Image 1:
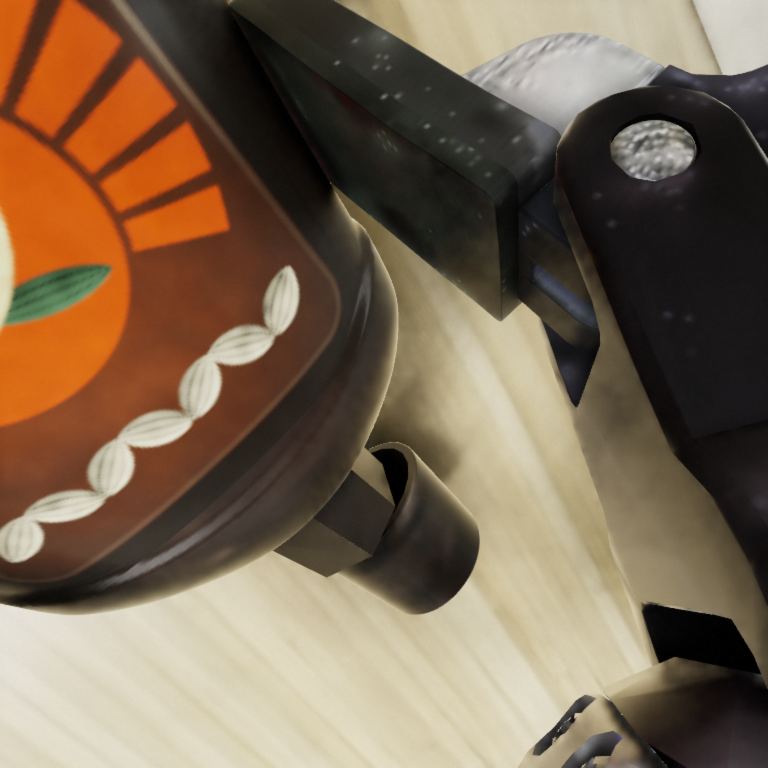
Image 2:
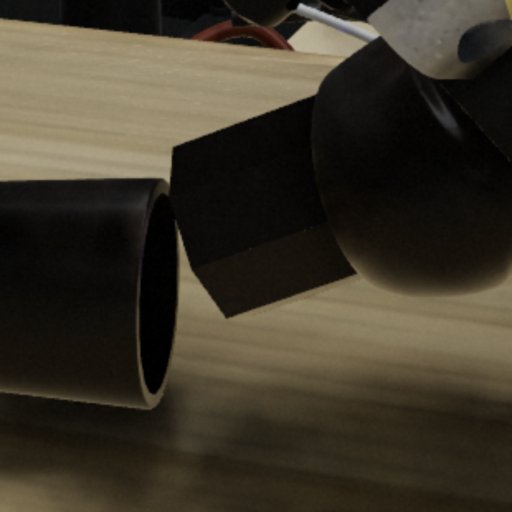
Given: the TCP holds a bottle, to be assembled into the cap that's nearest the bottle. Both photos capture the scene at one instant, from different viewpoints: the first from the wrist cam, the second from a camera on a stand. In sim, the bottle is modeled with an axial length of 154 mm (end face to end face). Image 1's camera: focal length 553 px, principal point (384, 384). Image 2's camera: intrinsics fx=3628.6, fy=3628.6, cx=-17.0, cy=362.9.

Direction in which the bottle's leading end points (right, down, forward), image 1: [0.43, 0.51, 0.74]
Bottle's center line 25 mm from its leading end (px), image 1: (263, 459)
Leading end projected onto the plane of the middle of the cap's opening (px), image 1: (359, 528)
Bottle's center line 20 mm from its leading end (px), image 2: (346, 184)
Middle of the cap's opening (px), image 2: (158, 294)
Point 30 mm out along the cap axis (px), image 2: (379, 305)
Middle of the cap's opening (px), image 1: (360, 499)
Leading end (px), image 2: (212, 232)
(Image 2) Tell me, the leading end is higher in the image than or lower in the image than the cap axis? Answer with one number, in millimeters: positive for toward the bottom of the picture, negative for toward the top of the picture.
-9
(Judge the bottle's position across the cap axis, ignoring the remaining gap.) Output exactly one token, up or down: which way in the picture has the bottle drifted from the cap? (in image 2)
up
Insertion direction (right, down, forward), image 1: [0.65, 0.63, 0.42]
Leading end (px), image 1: (336, 510)
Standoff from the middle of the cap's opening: 7 mm
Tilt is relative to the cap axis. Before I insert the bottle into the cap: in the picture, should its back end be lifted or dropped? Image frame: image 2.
Dropped
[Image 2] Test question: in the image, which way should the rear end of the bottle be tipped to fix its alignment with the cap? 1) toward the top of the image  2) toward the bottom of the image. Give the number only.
2
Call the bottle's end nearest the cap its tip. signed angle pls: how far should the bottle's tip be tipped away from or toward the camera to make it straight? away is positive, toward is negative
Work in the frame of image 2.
-12°
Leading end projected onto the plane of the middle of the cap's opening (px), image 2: (162, 229)
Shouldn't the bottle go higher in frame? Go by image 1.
Yes
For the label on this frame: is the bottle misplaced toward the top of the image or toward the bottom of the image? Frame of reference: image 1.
Bottom
